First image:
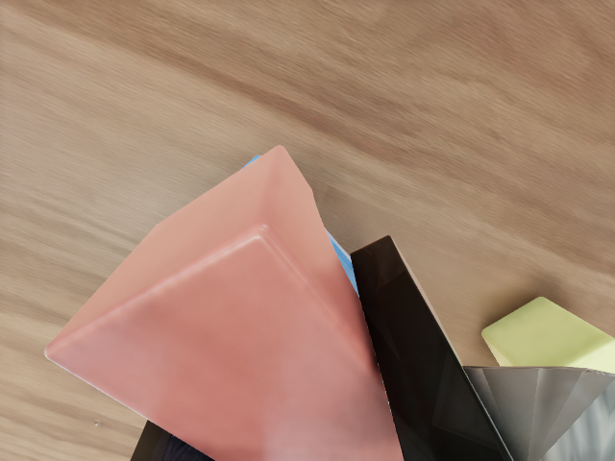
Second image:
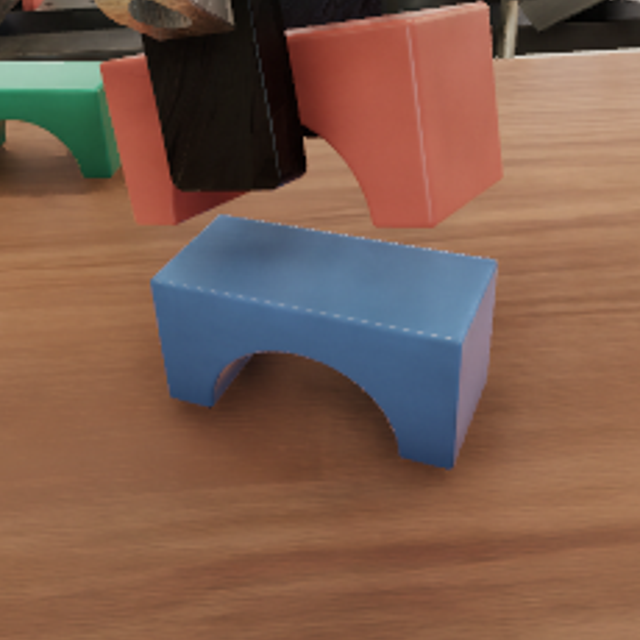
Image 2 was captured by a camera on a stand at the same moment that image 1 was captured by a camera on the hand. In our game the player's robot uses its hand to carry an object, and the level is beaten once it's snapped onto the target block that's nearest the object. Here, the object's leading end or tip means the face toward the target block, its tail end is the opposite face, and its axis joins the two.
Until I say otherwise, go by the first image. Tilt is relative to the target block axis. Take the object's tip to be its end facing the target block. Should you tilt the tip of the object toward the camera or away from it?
away

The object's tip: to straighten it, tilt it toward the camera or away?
Away, by 15.2°.

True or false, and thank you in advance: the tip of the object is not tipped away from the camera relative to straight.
True

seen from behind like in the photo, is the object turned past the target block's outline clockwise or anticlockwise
clockwise

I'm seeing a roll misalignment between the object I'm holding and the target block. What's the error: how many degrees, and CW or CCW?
7.7° CW

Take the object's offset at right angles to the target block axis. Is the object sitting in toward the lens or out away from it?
in

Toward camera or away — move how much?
2 mm away from the camera.

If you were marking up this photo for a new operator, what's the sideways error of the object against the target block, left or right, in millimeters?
Right, 3 mm

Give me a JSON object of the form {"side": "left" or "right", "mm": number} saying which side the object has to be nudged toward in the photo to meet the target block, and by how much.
{"side": "left", "mm": 3}

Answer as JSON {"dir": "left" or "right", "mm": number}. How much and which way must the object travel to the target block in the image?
{"dir": "left", "mm": 3}
